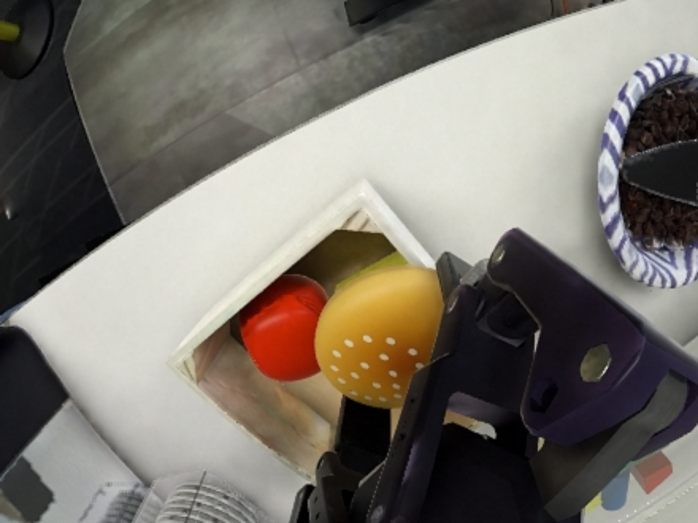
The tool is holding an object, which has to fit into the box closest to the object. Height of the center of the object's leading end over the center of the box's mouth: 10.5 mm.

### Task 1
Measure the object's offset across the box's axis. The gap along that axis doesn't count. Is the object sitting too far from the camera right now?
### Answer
No
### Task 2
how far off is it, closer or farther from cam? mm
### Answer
closer, 34 mm
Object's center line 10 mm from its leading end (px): (403, 351)
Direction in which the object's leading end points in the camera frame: [-0.11, -0.36, 0.93]
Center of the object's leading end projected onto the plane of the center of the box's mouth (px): (397, 324)
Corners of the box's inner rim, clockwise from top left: (174, 366), (362, 206), (520, 391), (342, 498)
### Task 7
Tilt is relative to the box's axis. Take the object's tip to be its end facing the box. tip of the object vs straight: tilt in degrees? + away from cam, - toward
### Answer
-8°
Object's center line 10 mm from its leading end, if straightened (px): (402, 348)
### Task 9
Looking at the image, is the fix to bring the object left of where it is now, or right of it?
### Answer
The fix is to bring it left.
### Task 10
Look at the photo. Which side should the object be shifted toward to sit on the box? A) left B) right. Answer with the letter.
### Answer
A
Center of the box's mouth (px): (348, 389)
